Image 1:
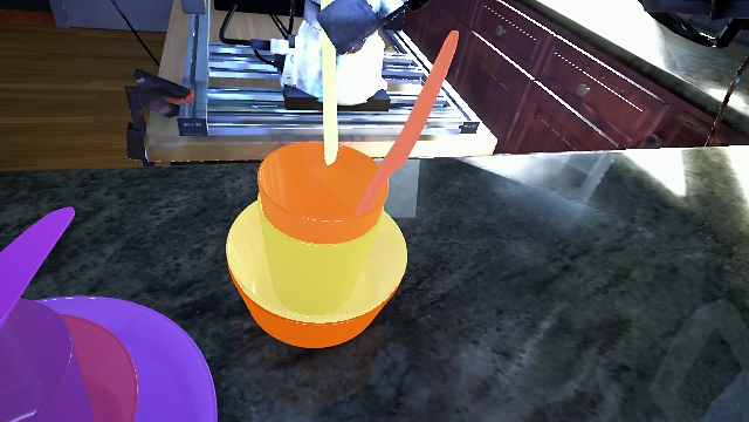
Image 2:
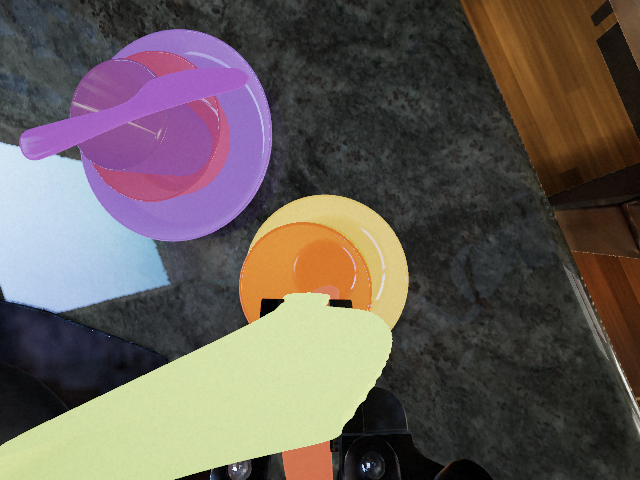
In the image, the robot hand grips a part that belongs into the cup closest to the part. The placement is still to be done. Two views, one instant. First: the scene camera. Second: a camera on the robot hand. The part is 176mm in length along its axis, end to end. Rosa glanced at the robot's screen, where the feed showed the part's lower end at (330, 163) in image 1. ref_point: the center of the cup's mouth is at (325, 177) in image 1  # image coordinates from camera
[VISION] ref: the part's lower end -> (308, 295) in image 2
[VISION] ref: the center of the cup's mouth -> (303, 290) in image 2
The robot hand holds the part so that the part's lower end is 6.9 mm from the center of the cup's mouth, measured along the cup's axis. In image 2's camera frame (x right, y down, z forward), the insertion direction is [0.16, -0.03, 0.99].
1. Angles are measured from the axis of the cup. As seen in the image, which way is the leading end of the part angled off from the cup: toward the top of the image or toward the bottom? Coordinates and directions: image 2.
bottom

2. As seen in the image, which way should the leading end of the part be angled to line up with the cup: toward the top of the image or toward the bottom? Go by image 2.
top

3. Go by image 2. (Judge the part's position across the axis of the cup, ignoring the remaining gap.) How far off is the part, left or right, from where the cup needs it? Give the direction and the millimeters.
5 mm right

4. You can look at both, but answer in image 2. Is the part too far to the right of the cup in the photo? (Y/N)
Y

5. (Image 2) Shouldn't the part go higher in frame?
Yes

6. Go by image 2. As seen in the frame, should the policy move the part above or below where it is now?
Above
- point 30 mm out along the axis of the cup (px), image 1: (329, 132)
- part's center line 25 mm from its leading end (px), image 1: (328, 122)
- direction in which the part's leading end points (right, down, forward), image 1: [-0.02, 0.87, 0.50]
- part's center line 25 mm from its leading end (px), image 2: (307, 297)
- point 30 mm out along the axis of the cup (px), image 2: (289, 301)
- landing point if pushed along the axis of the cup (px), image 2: (311, 293)
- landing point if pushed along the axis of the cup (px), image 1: (329, 173)

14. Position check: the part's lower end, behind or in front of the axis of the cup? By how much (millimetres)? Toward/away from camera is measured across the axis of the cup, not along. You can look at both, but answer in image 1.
4 mm behind
